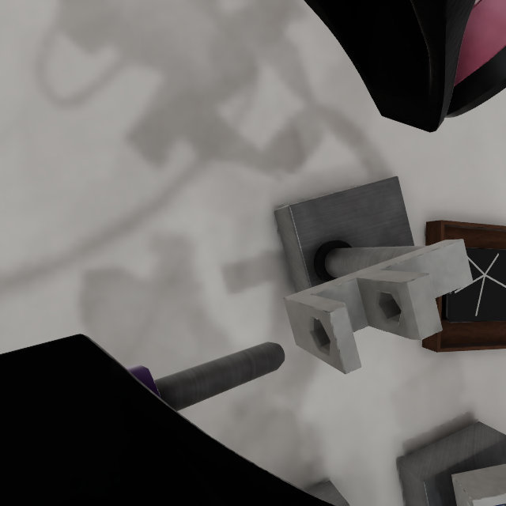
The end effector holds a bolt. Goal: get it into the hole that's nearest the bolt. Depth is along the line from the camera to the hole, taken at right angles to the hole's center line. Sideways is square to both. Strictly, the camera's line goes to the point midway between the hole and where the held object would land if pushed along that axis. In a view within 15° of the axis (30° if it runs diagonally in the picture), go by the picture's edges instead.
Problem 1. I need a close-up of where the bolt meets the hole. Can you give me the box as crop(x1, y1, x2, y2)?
crop(180, 190, 400, 410)
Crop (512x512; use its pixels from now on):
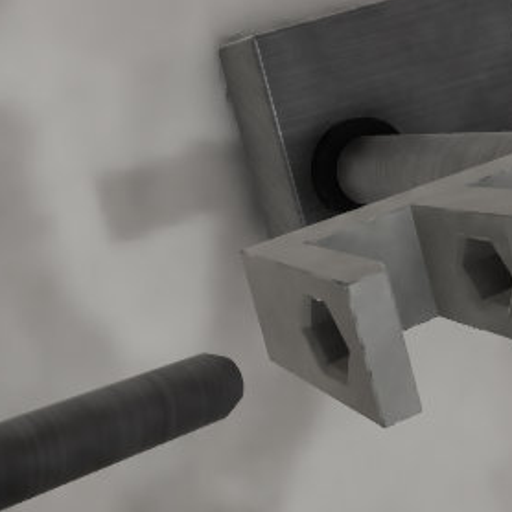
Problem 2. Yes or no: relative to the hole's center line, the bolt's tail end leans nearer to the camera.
yes
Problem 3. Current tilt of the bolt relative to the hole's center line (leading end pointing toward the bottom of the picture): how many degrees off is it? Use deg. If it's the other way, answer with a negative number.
1
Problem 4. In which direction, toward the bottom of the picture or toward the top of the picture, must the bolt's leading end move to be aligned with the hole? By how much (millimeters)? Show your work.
Leading end at [229, 379], hole at [323, 337]
Gap along the axis ≈ 13.5 mm
Pushed straight in, it lands at [324, 340]
Its miss has a component of 2.9 px toward the bottom of the picture
Scale that way ≈ 8.21 px/mm
Offset = 2.9 / 8.21 = 0.4 mm
Answer: up, 0.4 mm
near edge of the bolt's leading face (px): [245, 372]
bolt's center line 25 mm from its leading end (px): [48, 446]
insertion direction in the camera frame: [0.92, -0.28, 0.29]
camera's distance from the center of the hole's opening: 10.7 cm
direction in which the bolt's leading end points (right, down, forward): [0.79, -0.10, 0.61]
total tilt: 23°
